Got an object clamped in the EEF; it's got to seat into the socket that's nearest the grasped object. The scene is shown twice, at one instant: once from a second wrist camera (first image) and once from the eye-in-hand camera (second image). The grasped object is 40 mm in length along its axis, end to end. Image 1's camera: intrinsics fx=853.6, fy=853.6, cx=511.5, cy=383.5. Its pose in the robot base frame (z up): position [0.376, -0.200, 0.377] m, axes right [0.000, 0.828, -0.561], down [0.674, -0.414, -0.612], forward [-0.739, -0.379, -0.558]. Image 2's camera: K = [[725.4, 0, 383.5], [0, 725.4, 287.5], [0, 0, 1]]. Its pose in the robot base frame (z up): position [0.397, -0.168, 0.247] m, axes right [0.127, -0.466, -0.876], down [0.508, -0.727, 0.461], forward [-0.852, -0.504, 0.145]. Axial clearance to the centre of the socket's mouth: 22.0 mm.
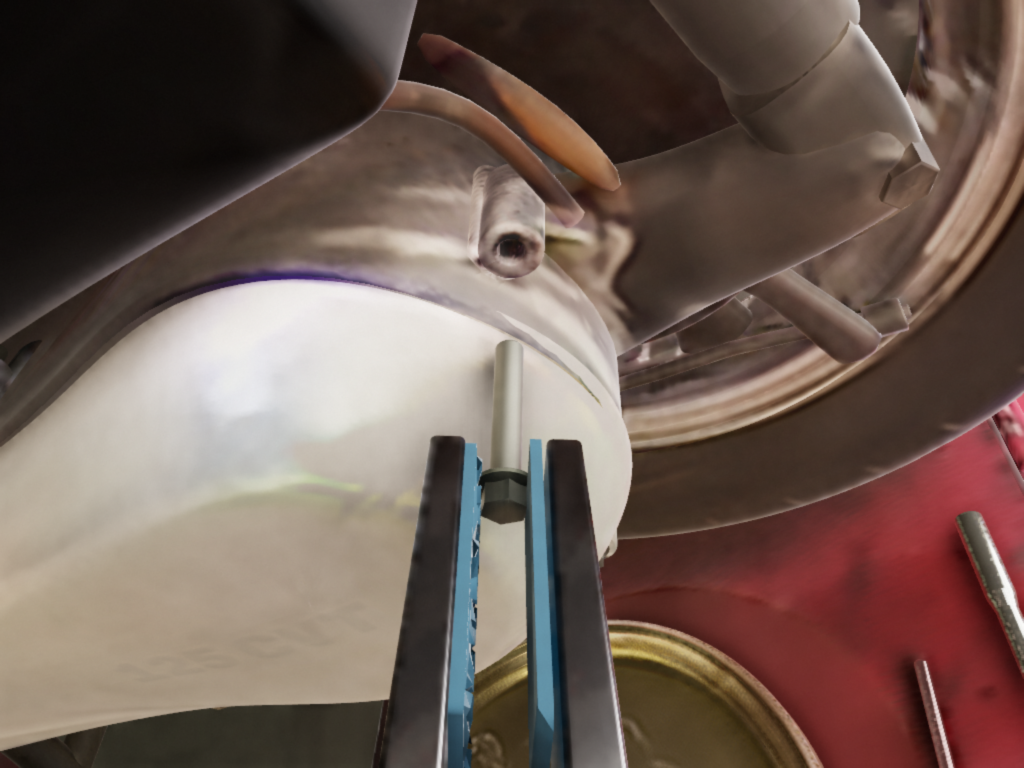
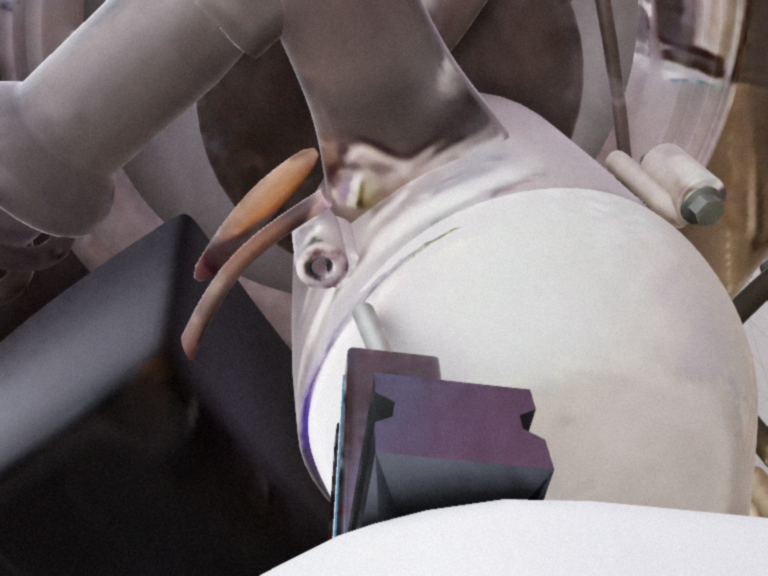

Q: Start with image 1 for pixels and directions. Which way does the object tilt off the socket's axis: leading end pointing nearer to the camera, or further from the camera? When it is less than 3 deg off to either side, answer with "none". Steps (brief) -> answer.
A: If it were straight, the object would be seen about 42° from end-on
It's seen about 48° from end-on
Its back end leans 48 - 42 = 6° further from the camera, so its leading end points nearer to the camera
Final answer: nearer
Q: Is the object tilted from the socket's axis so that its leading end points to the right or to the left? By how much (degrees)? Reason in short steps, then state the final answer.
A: Leading end at (509, 347)
30 mm back along its center line: (505, 467)
If it were straight, that would be at (501, 455)
The difference has a component of 4.8 px to the right
At about 5.38 px/mm, that's 4.8 / 5.38 = 0.9 mm
Its back end leans asin(0.9 / 30) = 2° that way, so its leading end points to the left
Final answer: left, 2 deg
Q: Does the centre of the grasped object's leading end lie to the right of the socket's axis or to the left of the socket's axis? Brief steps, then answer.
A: Leading end at (509, 347), socket at (510, 252)
Gap along the axis ≈ 22.0 mm
Pushed straight in, it lands at (514, 283)
Its miss has a component of 5.6 px to the right
Scale that way ≈ 4.45 px/mm
Offset = 5.6 / 4.45 = 1.3 mm
Final answer: right
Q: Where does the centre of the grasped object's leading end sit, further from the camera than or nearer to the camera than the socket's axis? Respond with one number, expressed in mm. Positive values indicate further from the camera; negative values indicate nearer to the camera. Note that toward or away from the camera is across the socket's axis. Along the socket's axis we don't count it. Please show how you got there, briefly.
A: Image 1: leading end at (509, 347), socket at (510, 252)
Image 2: leading end at (362, 310), socket at (322, 268)
Let g be the gap along the axis, d the offset away from image 1's camera, and s the offset to the right in image 1
s ≈ 1.3 mm
In image 1 it looks 19.6 mm out along the axis: 0.58 g + 0.82 d = 19.6
In image 2 it looks 8.5 mm across the axis (right is positive): 0.97 d + 0.26 s = 8.5
Solving: g = 21.9 mm, d = 8.4 mm
Final answer: 8.4
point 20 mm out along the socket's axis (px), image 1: (506, 309)
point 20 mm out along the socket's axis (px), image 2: (328, 308)
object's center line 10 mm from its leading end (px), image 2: (372, 332)
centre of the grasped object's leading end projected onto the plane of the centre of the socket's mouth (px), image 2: (352, 266)
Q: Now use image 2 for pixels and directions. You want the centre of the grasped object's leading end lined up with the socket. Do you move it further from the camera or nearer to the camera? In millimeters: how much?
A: nearer, 1.3 mm
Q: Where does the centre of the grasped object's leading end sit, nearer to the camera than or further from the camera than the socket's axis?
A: further
